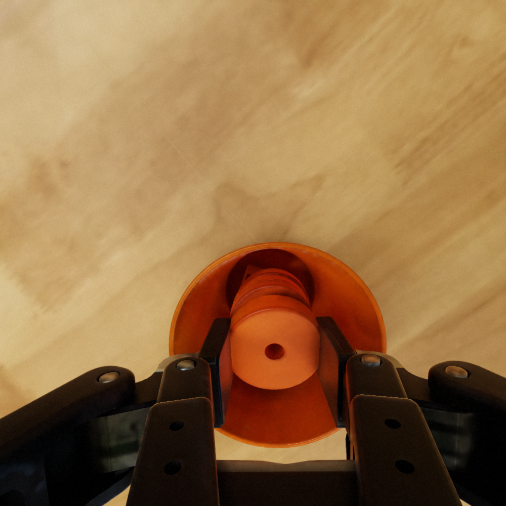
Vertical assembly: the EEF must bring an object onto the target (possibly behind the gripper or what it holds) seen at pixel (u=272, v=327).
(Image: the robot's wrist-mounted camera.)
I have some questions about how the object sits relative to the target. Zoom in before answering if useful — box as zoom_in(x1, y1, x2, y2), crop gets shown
zoom_in(180, 250, 370, 440)
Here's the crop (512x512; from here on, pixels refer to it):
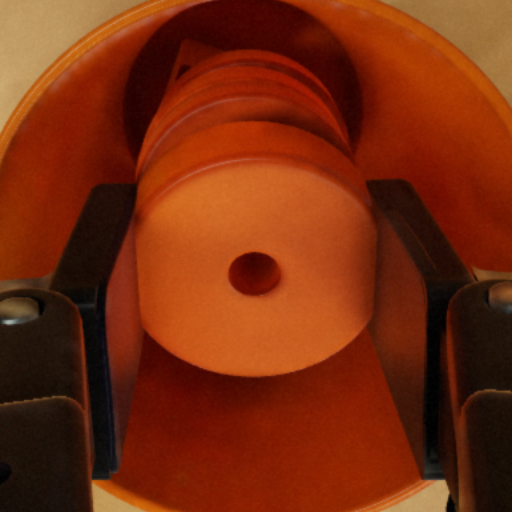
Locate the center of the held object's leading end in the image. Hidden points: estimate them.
x=250, y=229
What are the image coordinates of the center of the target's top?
x=248, y=210
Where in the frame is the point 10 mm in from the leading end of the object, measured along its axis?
x=253, y=273
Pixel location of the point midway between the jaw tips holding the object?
x=252, y=241
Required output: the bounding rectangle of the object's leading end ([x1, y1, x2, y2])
[127, 119, 375, 329]
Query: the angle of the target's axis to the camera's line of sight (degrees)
22°
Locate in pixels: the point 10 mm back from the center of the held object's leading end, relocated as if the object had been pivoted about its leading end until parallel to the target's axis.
x=253, y=258
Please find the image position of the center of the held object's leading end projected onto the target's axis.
x=250, y=229
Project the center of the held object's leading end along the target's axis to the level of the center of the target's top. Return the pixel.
x=248, y=210
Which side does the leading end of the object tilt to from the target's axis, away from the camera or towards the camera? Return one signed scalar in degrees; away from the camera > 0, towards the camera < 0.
-13
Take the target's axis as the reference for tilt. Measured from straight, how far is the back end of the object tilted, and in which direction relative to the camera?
13°, away from the camera
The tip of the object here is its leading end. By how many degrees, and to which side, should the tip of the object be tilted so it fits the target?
2° to the left
